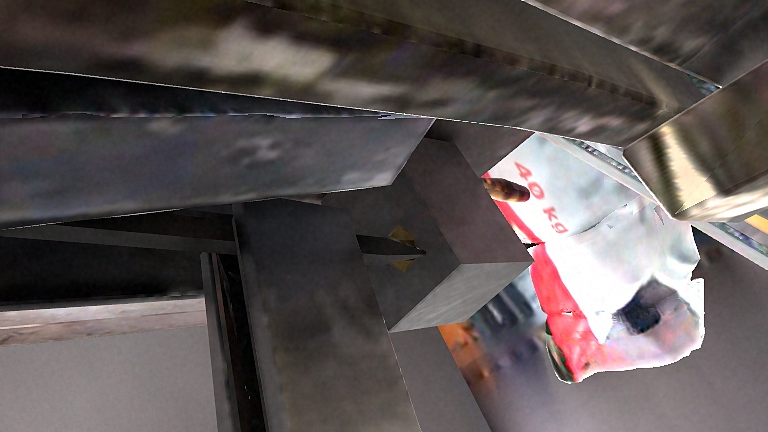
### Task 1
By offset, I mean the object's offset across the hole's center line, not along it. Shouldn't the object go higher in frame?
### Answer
Yes
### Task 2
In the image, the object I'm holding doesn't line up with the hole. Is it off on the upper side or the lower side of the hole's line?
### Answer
lower
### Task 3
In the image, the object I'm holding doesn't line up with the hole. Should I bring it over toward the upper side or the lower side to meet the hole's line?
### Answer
upper
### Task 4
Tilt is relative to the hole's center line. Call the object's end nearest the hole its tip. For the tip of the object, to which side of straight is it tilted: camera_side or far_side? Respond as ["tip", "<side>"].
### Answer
["tip", "camera_side"]
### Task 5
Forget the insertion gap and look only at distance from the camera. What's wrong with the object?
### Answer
Too close to the camera.
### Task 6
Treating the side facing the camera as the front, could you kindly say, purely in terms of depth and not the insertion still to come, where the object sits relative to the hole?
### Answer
In front of it
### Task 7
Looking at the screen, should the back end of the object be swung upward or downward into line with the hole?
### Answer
downward
